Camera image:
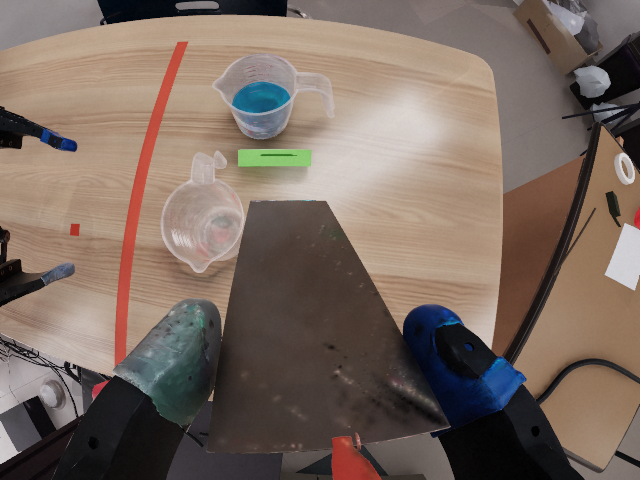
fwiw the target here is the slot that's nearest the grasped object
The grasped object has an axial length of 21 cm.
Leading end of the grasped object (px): x=288, y=200
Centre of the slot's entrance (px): x=278, y=155
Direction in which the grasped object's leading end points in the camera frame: [-0.16, -0.38, 0.91]
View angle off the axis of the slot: 3°
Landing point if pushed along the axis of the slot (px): x=282, y=167
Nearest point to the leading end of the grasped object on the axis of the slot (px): x=279, y=174

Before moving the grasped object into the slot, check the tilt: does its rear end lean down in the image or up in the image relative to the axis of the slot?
Down

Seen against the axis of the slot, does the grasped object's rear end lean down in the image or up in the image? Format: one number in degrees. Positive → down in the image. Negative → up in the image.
4

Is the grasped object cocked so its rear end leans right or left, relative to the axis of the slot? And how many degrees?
2° right

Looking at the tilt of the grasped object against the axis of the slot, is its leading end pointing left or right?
Left

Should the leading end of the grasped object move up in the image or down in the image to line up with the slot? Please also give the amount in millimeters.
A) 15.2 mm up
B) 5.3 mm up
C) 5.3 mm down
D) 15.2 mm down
A
